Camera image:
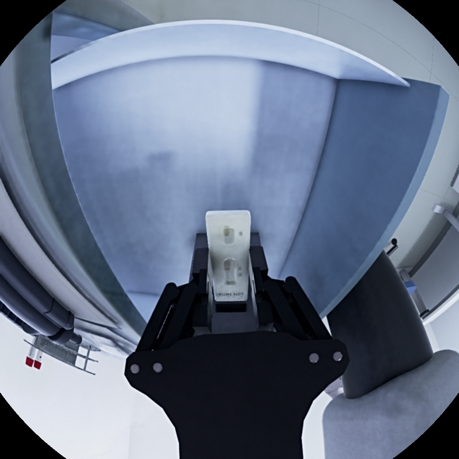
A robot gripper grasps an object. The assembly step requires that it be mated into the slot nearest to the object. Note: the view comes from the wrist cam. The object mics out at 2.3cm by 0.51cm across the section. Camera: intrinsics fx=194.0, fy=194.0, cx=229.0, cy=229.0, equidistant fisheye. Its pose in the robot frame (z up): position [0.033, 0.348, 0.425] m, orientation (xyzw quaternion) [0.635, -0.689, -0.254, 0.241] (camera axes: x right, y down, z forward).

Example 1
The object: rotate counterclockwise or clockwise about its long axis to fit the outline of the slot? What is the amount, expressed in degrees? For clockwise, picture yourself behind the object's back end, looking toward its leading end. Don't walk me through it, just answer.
0°

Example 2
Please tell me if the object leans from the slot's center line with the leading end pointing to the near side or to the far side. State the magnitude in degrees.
near side, 10°

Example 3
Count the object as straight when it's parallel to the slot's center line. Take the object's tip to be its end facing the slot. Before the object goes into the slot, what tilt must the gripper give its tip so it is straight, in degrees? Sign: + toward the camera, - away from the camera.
-10°

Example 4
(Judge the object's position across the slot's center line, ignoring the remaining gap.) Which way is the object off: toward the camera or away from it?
Toward the camera, 3 mm.

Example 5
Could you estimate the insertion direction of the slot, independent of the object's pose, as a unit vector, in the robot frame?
[-1.00, 0.07, 0.00]

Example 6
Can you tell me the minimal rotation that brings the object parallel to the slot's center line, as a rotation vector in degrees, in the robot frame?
[-1, -10, -1]

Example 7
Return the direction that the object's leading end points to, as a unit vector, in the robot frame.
[-0.98, 0.05, 0.18]
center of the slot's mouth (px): (231, 307)
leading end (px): (231, 298)
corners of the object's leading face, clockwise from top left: (215, 296), (246, 295), (247, 300), (215, 301)
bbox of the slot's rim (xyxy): [215, 303, 247, 312]
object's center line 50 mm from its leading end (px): (228, 241)
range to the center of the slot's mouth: 16.4 cm
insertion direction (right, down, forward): [0.01, 0.75, 0.66]
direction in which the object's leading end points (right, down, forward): [0.03, 0.86, 0.51]
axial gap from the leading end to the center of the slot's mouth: 22 mm
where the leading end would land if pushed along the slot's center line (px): (231, 311)
